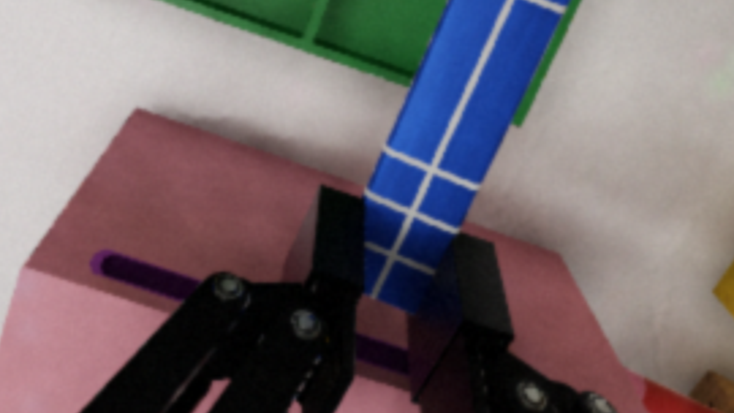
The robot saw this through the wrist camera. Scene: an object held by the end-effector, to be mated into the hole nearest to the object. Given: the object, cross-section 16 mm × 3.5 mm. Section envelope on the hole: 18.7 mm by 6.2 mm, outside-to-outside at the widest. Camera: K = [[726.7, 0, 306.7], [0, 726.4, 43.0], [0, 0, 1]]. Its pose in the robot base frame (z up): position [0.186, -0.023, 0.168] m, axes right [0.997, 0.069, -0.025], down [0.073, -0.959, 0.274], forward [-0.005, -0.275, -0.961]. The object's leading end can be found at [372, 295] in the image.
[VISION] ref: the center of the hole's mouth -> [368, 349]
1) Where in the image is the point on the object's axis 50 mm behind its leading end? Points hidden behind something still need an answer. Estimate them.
[498, 20]
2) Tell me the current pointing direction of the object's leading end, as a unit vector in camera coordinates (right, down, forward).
[-0.35, 0.90, 0.25]
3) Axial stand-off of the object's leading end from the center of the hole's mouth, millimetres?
10.9 mm
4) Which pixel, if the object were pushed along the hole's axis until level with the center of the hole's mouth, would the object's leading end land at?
[348, 347]
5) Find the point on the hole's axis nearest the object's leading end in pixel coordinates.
[392, 298]
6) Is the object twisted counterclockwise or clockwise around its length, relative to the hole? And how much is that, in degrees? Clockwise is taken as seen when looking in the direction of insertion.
clockwise, 8°
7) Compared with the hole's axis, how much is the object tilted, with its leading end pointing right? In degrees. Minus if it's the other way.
0
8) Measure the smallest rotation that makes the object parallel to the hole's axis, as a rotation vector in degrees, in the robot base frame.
[1, 0, 1]
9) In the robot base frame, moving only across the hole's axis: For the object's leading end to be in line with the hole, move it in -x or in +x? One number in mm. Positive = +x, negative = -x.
3.5
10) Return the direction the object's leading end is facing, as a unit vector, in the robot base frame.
[-0.29, -0.96, 0.01]
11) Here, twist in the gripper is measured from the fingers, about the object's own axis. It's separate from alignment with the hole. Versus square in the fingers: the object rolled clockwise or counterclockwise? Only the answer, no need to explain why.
clockwise
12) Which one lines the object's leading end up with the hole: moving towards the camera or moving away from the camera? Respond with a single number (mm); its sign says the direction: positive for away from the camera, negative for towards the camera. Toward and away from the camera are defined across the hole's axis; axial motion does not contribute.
2.1
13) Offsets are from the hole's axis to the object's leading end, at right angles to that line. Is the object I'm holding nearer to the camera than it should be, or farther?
It's nearer than it should be.
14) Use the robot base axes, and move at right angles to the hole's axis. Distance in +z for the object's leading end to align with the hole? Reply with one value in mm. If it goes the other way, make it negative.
-1.0
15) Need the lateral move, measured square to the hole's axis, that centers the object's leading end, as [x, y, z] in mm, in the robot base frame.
[3.5, -1.0, -1.0]
